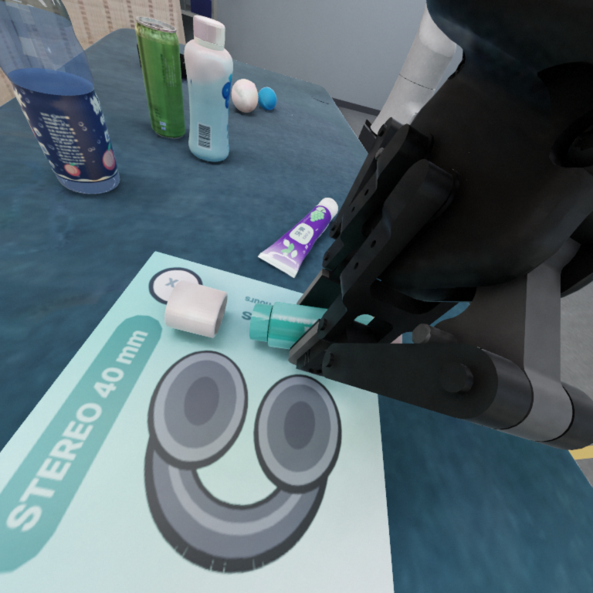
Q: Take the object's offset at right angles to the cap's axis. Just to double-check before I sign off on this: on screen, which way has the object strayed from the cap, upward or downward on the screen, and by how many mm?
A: Upward, 1.4 mm
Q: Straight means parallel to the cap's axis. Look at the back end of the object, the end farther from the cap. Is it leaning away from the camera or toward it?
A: Toward it
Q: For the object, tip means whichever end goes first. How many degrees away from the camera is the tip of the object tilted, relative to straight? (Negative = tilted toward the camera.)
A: 10°
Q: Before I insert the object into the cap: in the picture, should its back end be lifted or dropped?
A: Dropped
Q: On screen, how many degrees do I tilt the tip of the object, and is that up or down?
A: 7°, up
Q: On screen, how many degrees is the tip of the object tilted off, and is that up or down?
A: 7°, down
